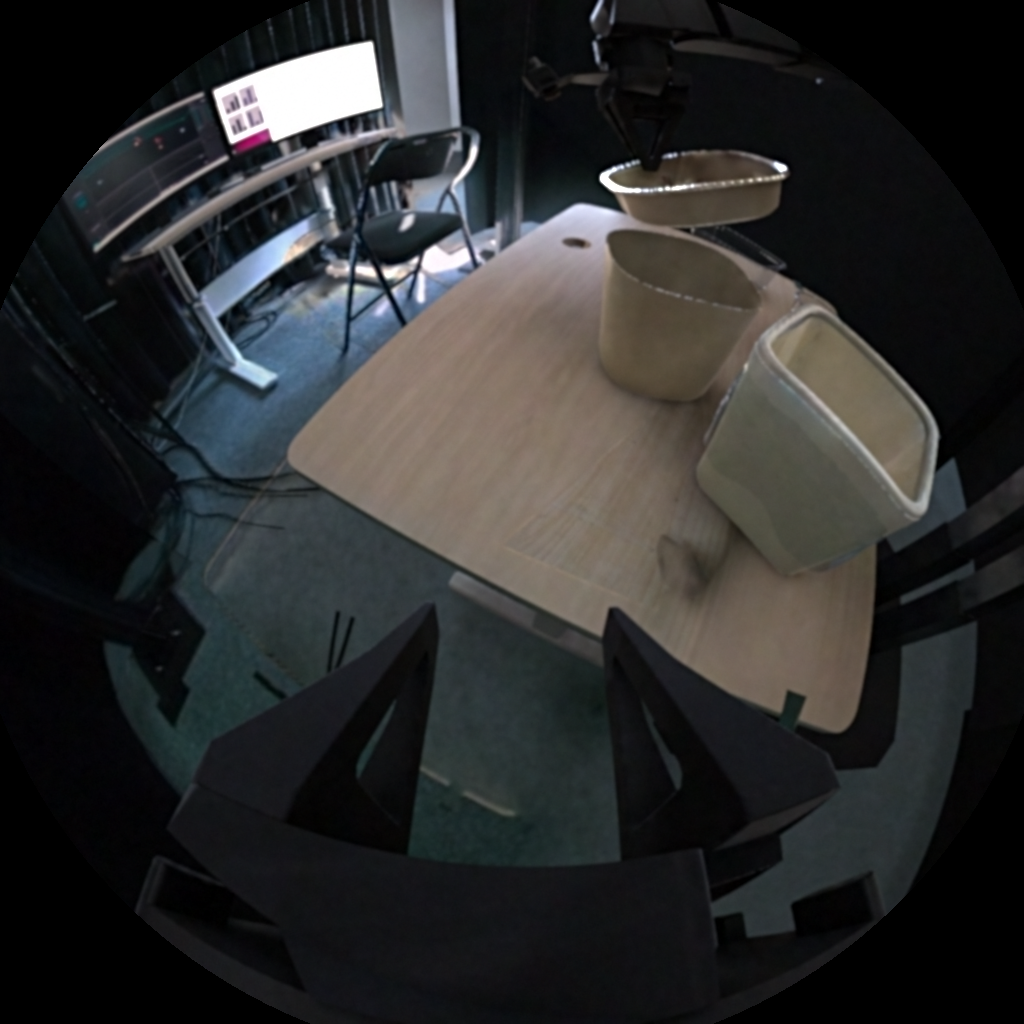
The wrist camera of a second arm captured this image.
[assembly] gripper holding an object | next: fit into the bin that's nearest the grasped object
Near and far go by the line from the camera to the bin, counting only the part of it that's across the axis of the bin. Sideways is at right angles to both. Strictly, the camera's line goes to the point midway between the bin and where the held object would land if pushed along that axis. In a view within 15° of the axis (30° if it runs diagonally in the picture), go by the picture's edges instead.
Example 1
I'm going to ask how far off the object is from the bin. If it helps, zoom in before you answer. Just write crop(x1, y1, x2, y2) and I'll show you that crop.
crop(580, 100, 870, 390)
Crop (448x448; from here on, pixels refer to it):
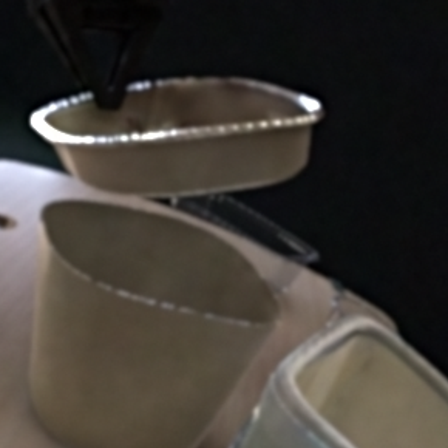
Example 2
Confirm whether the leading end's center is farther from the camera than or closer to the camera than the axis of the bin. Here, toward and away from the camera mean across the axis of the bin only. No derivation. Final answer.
Farther
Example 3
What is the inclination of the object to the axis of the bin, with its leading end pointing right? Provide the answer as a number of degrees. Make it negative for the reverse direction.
24
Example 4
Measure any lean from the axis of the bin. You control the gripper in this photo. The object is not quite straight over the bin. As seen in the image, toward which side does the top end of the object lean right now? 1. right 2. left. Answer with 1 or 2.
2
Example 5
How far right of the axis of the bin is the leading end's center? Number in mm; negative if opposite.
-4
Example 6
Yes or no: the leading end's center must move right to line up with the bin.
Yes
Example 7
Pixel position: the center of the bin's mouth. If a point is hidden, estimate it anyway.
[162, 251]
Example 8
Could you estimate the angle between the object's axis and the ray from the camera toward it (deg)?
74
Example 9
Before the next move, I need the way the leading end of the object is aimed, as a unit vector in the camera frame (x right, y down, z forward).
[0.42, 0.49, 0.77]
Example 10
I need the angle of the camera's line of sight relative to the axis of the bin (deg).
69
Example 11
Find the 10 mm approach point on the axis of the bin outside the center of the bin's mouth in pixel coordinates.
[167, 237]
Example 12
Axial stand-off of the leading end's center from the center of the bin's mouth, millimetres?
58 mm
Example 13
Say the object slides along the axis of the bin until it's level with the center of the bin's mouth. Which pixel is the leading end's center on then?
[159, 243]
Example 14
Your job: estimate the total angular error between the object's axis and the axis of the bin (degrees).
25
